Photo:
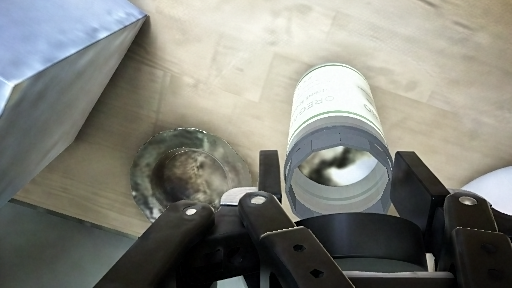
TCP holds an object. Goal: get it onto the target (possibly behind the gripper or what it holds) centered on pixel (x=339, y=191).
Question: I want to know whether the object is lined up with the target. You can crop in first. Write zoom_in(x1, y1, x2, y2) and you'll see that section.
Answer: zoom_in(200, 48, 440, 288)
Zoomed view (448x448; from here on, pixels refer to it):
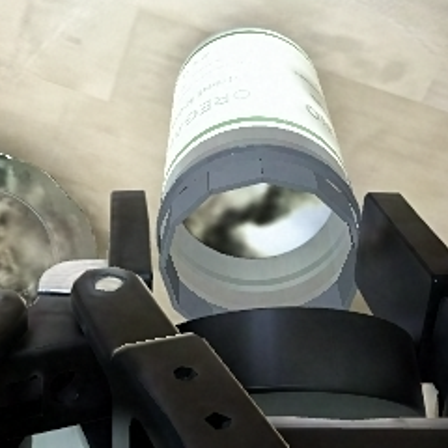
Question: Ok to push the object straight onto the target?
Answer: No. Tilt the object's back end 32° nearer to the camera, pivoting on its leading end. Then guide it straight on.
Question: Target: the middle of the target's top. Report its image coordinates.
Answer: (260, 268)
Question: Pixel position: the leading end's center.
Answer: (271, 356)
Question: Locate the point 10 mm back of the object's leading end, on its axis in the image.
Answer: (277, 410)
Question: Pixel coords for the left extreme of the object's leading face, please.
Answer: (137, 364)
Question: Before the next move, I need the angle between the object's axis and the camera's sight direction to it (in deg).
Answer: 72
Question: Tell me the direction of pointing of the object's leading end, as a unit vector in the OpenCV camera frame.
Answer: [0.01, -0.86, 0.51]
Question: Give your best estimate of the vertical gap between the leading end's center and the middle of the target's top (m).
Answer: 0.030
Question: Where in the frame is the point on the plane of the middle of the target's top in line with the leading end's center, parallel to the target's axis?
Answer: (261, 268)
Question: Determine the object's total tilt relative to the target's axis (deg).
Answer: 32
